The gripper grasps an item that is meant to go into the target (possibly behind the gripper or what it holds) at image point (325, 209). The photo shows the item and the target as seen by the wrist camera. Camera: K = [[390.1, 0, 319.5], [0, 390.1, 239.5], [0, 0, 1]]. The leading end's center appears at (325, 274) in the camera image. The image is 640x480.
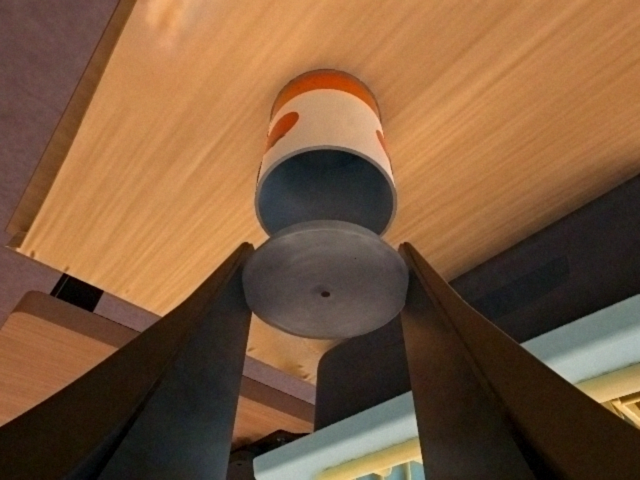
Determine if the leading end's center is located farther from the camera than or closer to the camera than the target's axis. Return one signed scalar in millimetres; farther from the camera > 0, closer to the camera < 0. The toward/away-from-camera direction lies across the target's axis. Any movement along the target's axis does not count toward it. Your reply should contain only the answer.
7.5

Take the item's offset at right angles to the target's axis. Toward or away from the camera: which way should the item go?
Toward the camera

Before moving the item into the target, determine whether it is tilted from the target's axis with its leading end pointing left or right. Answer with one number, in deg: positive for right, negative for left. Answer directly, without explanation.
0

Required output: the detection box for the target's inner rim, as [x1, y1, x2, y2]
[258, 149, 393, 255]

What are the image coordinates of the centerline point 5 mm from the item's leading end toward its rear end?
(325, 287)

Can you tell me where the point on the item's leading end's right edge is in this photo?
(397, 274)

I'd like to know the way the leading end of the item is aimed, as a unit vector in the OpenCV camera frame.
[0.02, -0.68, 0.73]

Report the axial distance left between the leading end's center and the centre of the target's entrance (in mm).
20.5 mm

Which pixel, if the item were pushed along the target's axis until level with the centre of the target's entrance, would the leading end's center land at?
(325, 227)

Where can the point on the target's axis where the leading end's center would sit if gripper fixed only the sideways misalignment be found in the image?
(325, 255)

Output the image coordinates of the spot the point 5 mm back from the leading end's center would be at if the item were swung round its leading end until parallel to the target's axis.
(325, 287)
